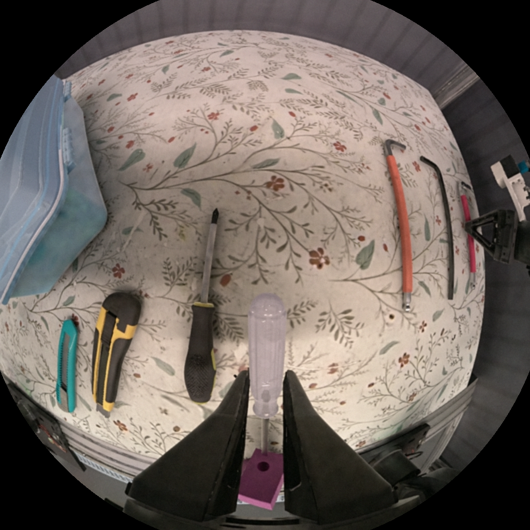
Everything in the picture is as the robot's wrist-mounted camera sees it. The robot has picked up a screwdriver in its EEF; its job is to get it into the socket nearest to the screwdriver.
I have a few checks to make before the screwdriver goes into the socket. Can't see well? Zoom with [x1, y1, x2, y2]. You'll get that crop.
[210, 420, 310, 520]
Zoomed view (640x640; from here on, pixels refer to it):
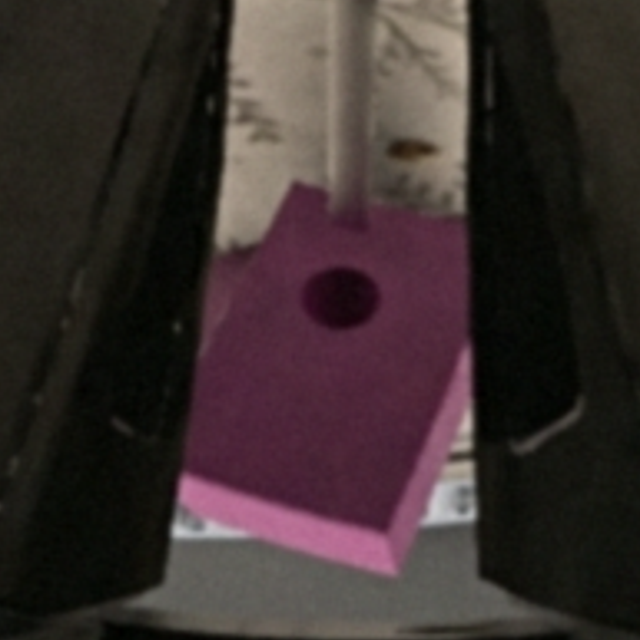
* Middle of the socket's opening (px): (340, 298)
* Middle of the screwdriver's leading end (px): (349, 227)
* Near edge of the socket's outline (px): (346, 329)
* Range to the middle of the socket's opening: 19.4 cm
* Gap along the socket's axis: 0.0112 m
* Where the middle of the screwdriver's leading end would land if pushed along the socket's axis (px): (353, 254)

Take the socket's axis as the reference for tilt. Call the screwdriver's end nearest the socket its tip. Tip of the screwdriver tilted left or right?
Left

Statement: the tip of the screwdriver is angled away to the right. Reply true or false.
false

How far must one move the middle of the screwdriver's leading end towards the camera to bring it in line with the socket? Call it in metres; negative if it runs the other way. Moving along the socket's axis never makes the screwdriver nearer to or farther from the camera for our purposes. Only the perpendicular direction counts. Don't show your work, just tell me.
0.0069

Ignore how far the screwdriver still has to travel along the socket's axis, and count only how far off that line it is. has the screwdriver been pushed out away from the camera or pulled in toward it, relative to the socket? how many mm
pushed out away from the camera, 6.9 mm
